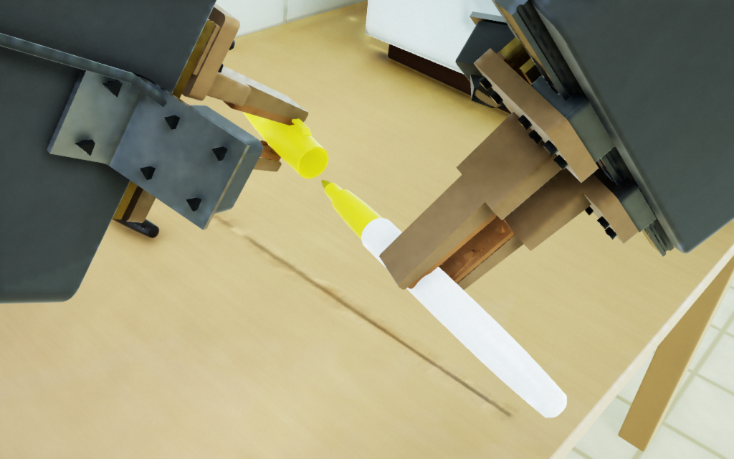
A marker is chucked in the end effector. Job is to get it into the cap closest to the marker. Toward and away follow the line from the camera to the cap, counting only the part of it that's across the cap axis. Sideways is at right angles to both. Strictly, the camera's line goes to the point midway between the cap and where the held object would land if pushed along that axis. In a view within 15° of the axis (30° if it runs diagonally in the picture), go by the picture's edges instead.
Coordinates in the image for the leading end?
[322, 180]

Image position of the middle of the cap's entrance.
[313, 162]

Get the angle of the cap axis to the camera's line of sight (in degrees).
41°

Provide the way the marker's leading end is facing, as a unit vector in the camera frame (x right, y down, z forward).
[-0.54, -0.52, 0.66]

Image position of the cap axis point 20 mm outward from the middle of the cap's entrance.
[340, 189]

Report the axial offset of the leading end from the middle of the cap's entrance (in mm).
3.8 mm

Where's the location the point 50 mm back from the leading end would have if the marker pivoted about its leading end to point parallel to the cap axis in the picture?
[397, 255]

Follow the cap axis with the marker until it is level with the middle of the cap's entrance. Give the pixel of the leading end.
[317, 175]

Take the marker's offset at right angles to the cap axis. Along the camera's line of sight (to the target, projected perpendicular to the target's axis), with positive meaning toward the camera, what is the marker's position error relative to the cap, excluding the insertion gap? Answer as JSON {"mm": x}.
{"mm": -6.0}

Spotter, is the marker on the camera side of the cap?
No

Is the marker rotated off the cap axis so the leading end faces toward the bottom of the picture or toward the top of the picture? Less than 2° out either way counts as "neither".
neither

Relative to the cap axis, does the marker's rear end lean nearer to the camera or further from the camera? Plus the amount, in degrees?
0°

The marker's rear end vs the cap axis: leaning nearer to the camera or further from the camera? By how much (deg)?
0°
